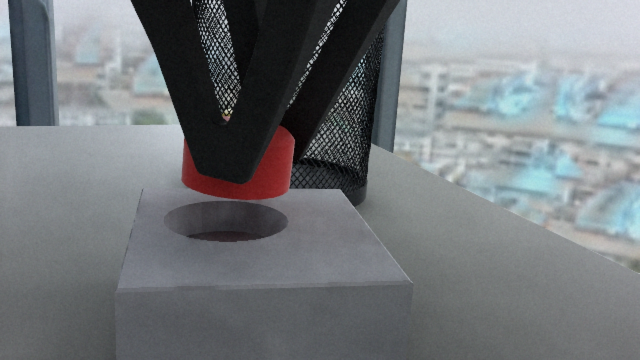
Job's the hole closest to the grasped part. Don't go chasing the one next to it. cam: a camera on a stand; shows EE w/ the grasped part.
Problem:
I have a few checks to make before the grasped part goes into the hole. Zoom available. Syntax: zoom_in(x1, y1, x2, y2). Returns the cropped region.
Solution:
zoom_in(100, 100, 320, 320)
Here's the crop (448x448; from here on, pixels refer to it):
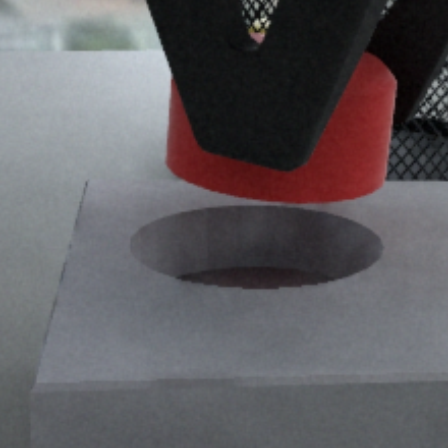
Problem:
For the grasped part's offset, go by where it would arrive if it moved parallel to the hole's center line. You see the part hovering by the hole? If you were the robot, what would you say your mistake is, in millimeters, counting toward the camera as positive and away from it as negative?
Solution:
-8.6 mm
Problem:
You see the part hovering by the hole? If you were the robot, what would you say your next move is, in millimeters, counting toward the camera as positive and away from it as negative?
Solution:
+8.6 mm
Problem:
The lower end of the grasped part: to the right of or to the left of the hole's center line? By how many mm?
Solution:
right, 2.3 mm
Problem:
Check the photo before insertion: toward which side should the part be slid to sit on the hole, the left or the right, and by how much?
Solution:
The left, 2.3 mm
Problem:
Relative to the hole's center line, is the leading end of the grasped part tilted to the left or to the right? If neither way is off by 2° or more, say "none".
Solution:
left
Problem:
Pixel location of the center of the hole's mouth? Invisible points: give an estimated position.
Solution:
(258, 242)
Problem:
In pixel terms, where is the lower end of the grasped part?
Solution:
(276, 167)
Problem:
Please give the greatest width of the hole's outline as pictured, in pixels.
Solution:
255 px
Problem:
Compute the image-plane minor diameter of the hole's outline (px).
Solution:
84 px
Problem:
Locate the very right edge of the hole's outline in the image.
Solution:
(383, 244)
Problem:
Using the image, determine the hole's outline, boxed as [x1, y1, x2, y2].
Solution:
[128, 205, 384, 288]
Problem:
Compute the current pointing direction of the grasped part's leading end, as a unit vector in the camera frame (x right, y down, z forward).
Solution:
[-0.13, 0.95, 0.28]
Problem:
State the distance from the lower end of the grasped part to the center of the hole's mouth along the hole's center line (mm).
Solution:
8.2 mm
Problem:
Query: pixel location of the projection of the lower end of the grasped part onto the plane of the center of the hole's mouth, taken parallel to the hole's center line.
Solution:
(275, 223)
